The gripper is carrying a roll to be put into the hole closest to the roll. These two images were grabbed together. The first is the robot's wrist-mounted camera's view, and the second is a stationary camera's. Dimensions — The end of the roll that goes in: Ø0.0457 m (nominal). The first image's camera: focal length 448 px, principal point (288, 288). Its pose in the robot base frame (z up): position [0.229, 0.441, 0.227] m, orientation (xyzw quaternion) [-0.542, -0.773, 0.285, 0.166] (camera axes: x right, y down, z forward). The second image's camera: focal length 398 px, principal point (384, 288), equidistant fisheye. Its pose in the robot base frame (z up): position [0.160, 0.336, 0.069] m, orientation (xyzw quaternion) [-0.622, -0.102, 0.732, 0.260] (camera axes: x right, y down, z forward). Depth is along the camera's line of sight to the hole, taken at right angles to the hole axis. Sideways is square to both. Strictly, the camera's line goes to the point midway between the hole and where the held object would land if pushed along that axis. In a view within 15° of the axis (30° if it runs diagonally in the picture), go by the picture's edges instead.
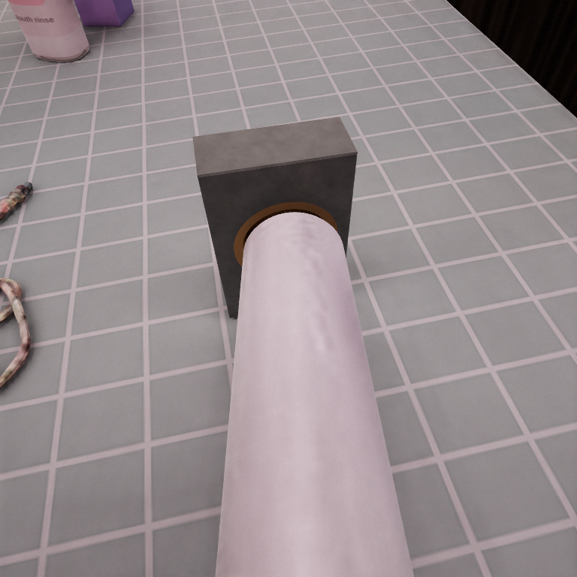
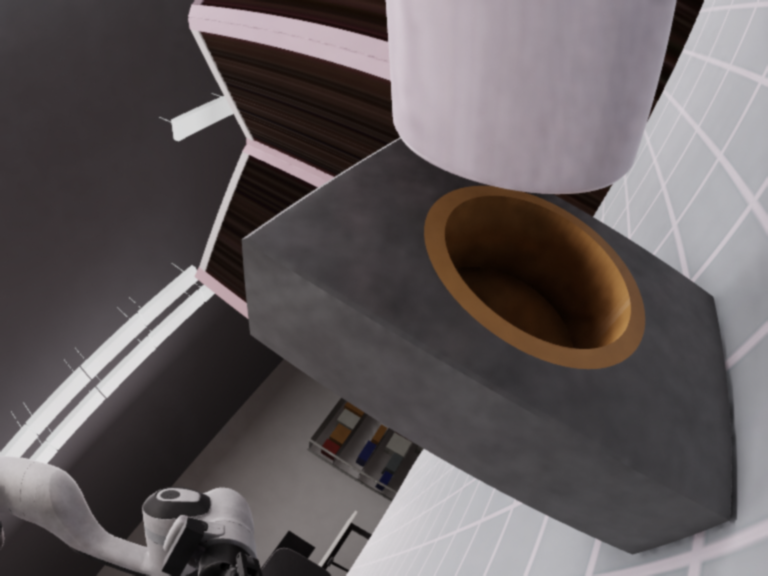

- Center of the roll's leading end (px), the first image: (293, 254)
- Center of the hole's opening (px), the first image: (286, 243)
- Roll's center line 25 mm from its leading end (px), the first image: (295, 289)
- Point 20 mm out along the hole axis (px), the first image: (294, 271)
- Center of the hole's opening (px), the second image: (545, 260)
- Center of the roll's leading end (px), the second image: (515, 127)
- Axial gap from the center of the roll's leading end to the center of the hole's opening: 24.1 mm
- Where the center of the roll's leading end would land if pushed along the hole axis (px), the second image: (474, 224)
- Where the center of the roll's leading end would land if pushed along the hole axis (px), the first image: (283, 219)

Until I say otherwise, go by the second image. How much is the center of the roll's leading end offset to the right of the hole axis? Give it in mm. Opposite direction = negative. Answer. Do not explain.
-17.4

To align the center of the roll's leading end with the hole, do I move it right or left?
Right

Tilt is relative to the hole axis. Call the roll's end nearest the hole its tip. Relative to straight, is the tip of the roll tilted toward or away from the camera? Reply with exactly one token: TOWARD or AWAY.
AWAY

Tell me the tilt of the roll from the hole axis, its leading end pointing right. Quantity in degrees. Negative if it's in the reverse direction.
11.5

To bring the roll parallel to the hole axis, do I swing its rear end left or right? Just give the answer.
Right
